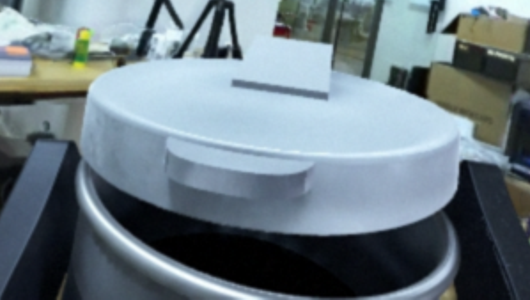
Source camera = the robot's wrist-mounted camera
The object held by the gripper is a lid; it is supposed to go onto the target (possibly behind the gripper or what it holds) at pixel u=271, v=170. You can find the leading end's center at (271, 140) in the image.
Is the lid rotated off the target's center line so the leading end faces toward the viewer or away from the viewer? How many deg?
0°
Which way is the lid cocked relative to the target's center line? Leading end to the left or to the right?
right
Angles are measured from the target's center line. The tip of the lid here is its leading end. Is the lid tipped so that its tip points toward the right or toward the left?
Its tip points toward the right.
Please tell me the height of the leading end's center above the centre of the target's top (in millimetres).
4 mm
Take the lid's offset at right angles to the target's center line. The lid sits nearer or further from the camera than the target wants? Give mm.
Further, 7 mm.
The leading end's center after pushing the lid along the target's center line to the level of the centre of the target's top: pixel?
(267, 158)
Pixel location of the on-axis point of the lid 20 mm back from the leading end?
(280, 60)
